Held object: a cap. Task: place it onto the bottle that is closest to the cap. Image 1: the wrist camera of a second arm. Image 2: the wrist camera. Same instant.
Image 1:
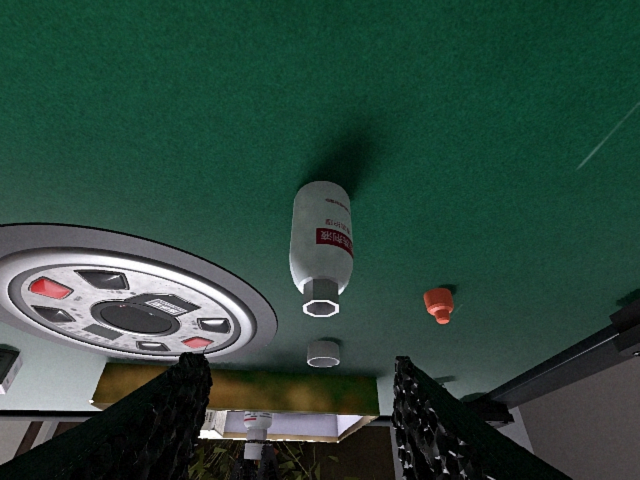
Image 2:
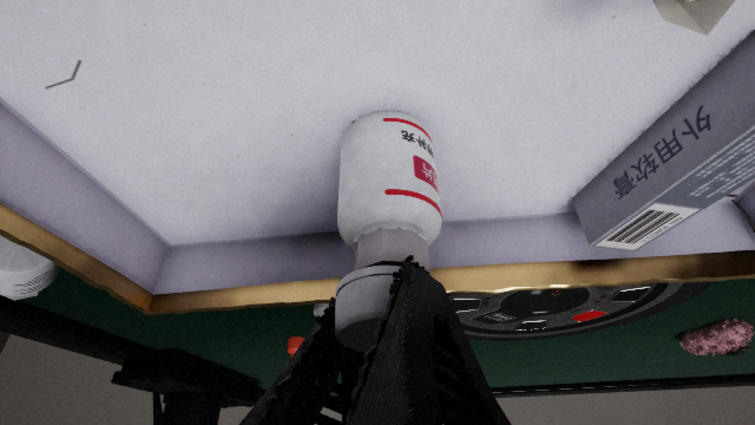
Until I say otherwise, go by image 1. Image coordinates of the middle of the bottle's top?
(256,440)
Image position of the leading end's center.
(258,443)
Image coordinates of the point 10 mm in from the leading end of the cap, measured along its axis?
(256,453)
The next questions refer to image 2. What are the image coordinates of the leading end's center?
(383,289)
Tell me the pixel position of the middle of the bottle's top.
(391,277)
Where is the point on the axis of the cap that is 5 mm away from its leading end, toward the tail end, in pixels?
(384,304)
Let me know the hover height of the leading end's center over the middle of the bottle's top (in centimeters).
0.3 cm
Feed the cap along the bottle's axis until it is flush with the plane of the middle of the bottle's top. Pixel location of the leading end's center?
(383,280)
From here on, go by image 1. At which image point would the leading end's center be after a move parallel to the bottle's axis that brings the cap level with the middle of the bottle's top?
(258,440)
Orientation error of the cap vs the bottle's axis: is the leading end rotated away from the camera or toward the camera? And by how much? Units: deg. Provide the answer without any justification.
toward, 5°
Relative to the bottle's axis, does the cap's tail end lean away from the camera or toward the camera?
away
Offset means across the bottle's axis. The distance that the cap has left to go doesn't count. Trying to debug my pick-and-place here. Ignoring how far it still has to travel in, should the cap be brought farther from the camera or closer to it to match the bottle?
Farther
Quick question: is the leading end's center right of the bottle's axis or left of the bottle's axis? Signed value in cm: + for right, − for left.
0.3
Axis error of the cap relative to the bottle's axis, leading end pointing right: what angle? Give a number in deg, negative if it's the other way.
1
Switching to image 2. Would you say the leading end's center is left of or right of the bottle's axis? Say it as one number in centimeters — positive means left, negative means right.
0.3
